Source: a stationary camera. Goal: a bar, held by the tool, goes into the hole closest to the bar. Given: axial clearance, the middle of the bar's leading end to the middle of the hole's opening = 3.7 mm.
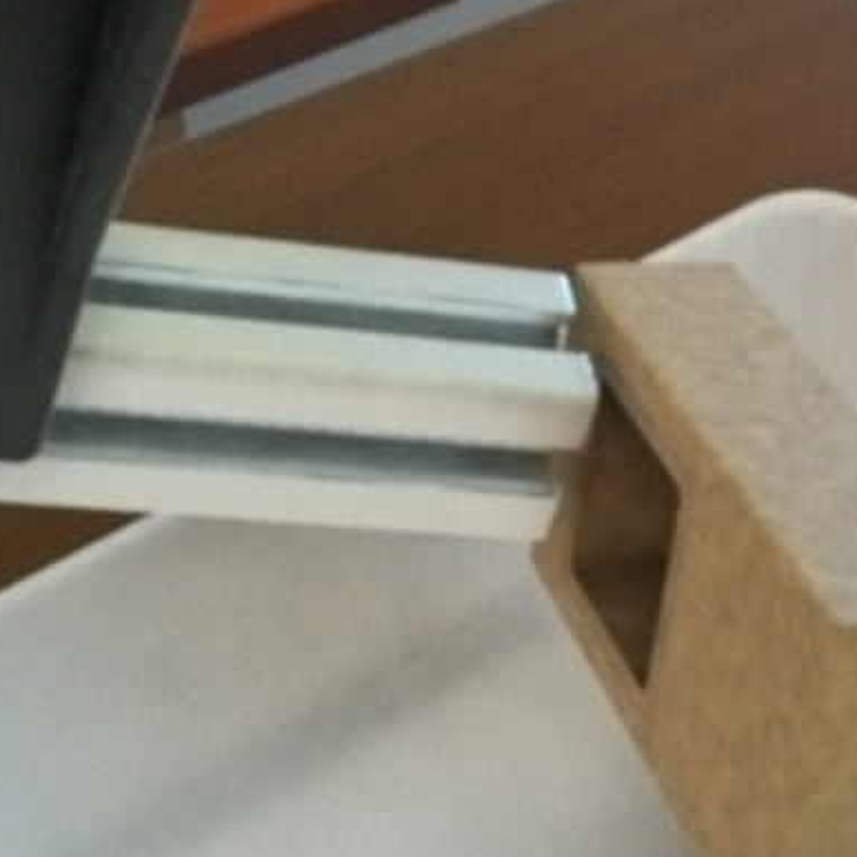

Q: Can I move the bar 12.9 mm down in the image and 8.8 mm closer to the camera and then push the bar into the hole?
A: Not yet. Tilt the bar's back end 7 deg down in the image, pivoting on its leading end. Turn it 13 deg counterclockwise, as seen from its back end. Then make that move, and guide it straight in.
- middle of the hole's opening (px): (622, 531)
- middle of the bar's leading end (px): (552, 406)
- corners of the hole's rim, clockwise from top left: (601, 372), (683, 490), (645, 697), (568, 568)
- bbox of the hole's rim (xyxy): [568, 372, 683, 697]
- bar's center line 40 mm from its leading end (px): (160, 369)
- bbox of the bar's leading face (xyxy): [509, 269, 599, 545]
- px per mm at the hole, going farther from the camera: 3.7
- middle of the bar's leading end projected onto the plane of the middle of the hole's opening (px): (585, 405)
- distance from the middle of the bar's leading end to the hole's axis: 15.6 mm
